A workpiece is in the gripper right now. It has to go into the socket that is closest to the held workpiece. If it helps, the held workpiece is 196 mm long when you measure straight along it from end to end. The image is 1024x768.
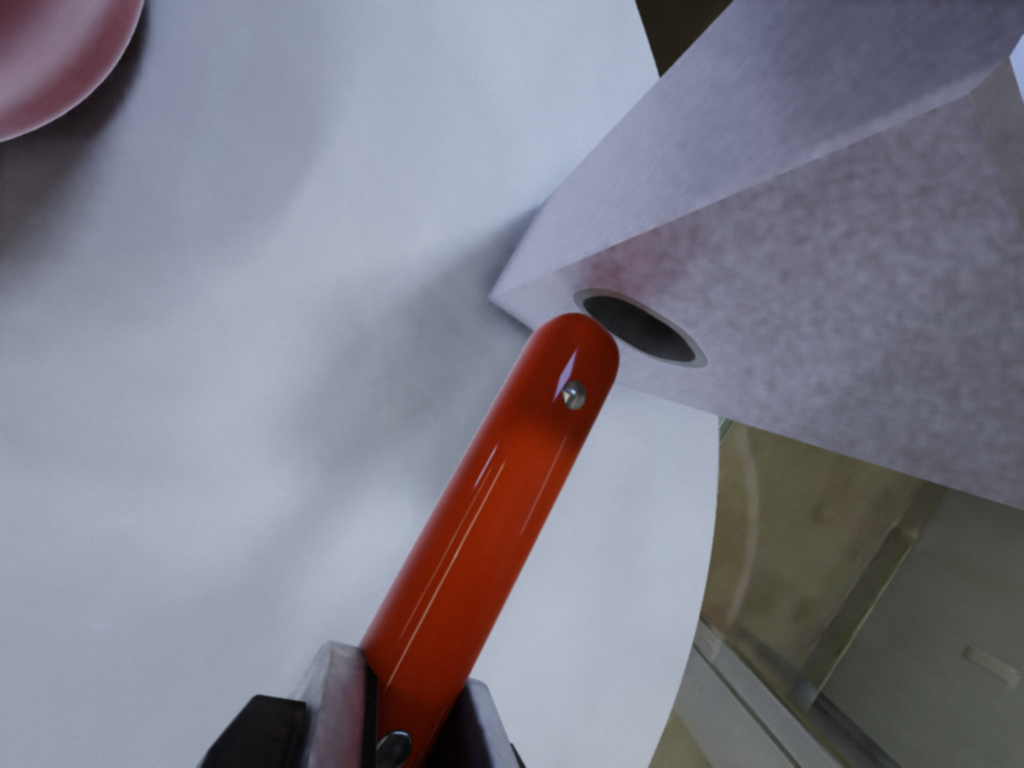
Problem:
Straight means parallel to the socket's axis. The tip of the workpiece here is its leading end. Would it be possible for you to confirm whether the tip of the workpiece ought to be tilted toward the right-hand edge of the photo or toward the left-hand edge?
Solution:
It ought to be tilted toward the right-hand edge.
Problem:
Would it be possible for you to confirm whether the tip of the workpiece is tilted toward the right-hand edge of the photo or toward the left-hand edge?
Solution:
It is tilted toward the left-hand edge.
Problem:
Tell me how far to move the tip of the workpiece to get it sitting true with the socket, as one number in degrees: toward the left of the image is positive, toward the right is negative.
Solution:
-3°
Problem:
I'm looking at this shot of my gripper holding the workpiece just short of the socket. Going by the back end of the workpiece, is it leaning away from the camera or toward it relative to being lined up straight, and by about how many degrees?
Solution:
Toward the camera, 17°
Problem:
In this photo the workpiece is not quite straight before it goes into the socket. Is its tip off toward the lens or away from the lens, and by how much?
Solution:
Away from the lens, 17°
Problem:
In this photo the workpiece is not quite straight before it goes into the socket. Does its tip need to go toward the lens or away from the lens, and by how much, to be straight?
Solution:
Toward the lens, 17°
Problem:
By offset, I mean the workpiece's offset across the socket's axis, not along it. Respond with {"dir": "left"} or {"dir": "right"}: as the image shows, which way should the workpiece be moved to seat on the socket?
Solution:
{"dir": "right"}
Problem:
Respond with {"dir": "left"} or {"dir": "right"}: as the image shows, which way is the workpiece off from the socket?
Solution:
{"dir": "left"}
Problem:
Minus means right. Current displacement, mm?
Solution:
8 mm
